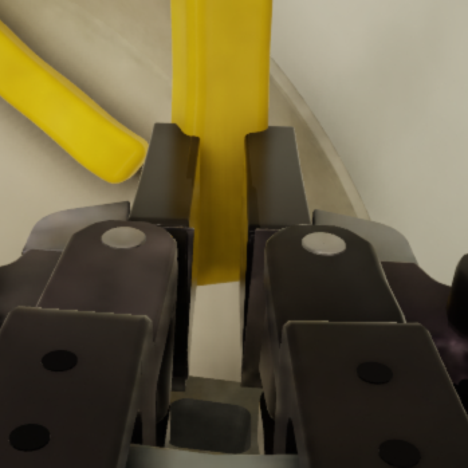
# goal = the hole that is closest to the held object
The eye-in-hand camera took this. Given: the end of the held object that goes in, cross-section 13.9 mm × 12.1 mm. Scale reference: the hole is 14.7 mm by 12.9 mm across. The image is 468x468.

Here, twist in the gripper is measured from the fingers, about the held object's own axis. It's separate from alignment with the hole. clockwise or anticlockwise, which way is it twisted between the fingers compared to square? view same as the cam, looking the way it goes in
anticlockwise

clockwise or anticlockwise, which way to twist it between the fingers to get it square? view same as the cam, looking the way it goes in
clockwise

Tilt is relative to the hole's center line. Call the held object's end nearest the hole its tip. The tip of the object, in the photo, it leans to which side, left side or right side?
right

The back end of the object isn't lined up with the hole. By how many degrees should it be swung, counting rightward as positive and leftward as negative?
+7°

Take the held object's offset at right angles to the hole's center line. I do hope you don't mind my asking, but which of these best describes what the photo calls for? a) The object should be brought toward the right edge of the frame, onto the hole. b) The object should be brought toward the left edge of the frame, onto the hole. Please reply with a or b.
a

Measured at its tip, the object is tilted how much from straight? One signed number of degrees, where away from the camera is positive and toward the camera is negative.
-6°

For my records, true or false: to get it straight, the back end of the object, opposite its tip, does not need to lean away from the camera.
True

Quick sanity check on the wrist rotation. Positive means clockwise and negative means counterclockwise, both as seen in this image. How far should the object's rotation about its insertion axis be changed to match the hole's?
21°

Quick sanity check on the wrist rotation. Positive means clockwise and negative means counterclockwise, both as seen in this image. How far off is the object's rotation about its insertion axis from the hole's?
-21°
